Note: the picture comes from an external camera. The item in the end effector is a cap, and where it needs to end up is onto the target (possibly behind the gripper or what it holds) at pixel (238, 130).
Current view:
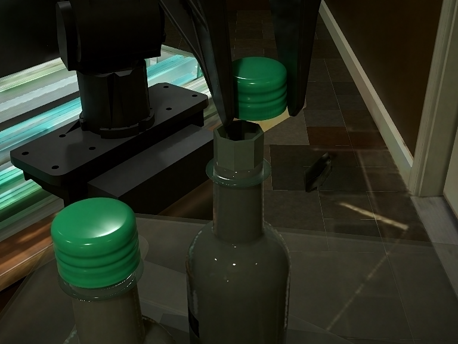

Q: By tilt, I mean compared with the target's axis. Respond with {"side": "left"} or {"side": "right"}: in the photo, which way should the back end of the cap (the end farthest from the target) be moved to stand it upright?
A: {"side": "right"}

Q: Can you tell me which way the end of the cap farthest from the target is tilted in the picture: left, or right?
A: Left

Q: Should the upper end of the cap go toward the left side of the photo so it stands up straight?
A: No

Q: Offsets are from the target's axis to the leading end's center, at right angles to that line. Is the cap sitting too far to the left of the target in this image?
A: No

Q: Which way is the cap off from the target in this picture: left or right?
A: right

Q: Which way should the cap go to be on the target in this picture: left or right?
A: left

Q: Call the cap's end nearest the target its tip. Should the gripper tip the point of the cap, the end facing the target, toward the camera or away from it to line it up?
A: Toward the camera

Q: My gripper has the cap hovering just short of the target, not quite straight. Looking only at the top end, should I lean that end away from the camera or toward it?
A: Away from the camera.

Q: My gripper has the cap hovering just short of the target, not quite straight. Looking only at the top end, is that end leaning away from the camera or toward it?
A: Toward the camera.

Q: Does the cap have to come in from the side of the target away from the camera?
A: Yes

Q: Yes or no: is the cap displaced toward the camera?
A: No

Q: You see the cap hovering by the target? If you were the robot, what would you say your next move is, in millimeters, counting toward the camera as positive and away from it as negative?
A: +9 mm
